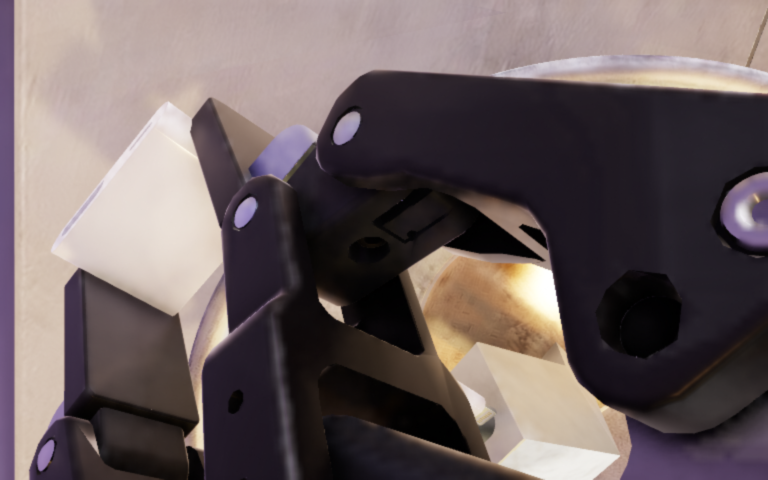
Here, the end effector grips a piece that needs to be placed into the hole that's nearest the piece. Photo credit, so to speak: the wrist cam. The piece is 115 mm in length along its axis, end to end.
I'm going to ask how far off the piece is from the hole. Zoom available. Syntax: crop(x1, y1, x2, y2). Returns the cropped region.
crop(430, 380, 530, 480)
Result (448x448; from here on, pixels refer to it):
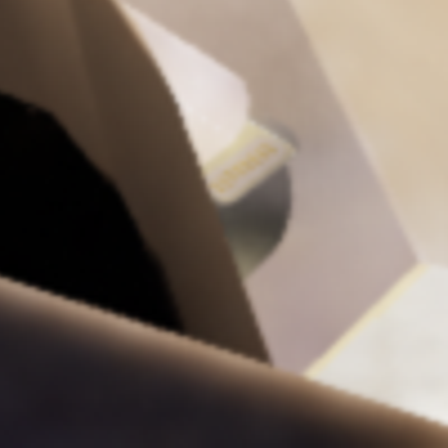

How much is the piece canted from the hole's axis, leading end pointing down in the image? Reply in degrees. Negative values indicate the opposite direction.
15

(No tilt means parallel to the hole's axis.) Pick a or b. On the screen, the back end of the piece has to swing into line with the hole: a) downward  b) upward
a

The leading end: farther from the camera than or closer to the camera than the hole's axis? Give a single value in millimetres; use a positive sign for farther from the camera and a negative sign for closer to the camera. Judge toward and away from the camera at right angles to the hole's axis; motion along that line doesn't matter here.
-4.2

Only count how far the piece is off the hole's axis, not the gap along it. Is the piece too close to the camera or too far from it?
Too close

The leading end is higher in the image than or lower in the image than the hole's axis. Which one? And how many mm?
Higher, 2.8 mm

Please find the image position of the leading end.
(264, 172)

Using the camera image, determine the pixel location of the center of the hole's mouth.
(217, 211)

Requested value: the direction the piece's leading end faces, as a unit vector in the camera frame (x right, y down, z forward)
[0.70, 0.52, 0.49]

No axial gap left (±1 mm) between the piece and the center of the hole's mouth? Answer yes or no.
Yes

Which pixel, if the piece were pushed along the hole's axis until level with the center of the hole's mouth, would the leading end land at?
(271, 174)

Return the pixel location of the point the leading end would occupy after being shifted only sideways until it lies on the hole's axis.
(210, 210)
